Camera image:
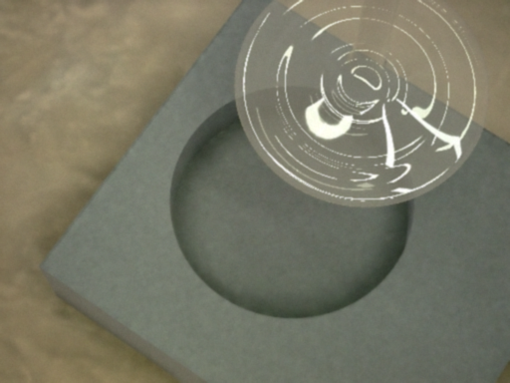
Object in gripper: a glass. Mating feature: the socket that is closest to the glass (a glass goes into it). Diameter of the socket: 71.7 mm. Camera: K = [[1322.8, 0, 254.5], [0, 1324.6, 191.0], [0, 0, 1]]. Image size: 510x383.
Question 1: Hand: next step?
Move the glass 16 mm left and 24 mm closer to the camera. Then push it straight in.
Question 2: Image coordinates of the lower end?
[361, 88]
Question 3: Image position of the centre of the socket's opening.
[291, 198]
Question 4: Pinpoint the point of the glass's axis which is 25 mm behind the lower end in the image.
[370, 50]
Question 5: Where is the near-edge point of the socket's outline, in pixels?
[276, 317]
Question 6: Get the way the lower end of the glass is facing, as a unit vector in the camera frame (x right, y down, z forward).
[-0.02, 0.31, 0.95]
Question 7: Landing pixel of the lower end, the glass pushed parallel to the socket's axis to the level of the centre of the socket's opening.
[354, 128]
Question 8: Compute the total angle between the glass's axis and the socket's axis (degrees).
2
